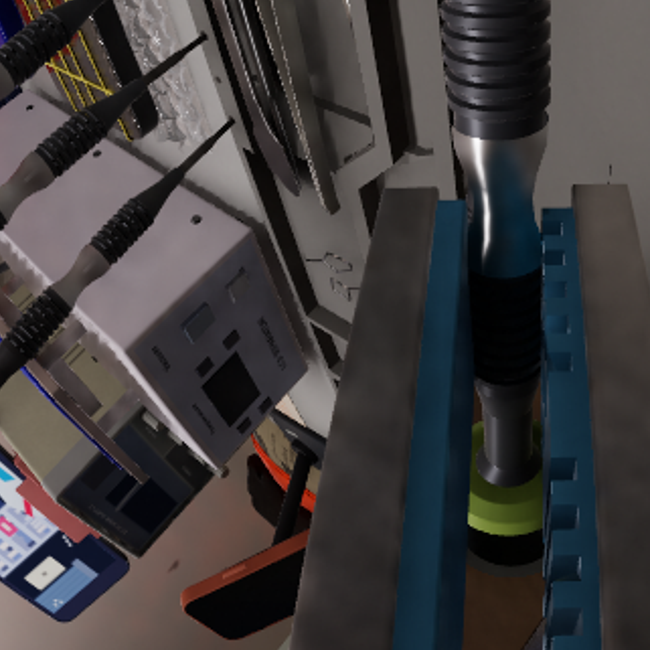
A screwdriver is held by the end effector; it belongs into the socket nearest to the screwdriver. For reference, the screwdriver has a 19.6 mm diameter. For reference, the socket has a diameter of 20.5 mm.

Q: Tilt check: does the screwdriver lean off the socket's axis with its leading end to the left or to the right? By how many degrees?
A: left, 1°
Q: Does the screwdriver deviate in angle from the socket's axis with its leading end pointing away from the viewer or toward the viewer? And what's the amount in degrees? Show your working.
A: If it were straight, the screwdriver would be seen about 23° from end-on
It's seen about 34° from end-on
Its tail end leans 34 - 23 = 11° away from the viewer, so its leading end points toward the viewer
Answer: toward, 11°
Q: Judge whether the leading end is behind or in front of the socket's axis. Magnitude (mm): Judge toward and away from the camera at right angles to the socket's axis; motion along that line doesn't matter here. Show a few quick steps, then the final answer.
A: Leading end at (509, 482), socket at (511, 512)
Gap along the axis ≈ 23.0 mm
Pushed straight in, it lands at (512, 530)
Its miss has a component of 18.2 px toward the viewer
Scale that way ≈ 5.12 px/mm
Offset = 18.2 / 5.12 = 3.6 mm
Answer: in front, 3.6 mm
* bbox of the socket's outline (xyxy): [455, 462, 568, 566]
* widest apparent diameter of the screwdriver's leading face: 131 px
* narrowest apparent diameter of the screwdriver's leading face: 106 px
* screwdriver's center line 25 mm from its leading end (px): (506, 369)
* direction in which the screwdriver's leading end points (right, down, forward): [0.05, 0.80, 0.60]
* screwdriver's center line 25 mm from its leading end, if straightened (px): (504, 401)
